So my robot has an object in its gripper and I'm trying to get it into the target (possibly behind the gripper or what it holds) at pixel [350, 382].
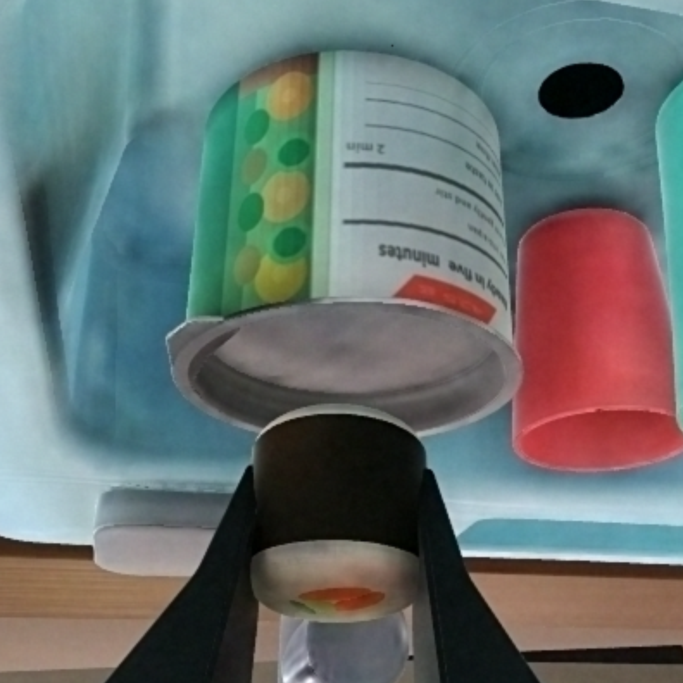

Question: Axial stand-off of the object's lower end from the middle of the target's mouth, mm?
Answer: 9 mm

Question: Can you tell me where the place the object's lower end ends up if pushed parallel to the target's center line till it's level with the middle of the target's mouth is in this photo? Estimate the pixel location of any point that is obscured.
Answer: [341, 391]

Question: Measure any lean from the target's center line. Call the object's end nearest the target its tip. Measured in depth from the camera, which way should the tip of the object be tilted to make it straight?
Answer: Toward the camera

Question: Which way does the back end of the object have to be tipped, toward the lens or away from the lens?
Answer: Away from the lens

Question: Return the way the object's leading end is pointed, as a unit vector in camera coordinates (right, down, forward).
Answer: [-0.03, -0.84, 0.54]

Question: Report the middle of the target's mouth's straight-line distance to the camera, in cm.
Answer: 19.9 cm

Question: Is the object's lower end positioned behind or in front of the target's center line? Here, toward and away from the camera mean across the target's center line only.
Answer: Behind

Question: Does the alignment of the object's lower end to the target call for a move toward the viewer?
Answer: Yes

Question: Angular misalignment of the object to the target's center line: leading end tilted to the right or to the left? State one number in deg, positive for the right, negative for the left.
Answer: 0

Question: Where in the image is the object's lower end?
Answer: [340, 434]

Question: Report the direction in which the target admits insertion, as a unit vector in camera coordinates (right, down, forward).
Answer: [-0.02, -0.88, 0.48]
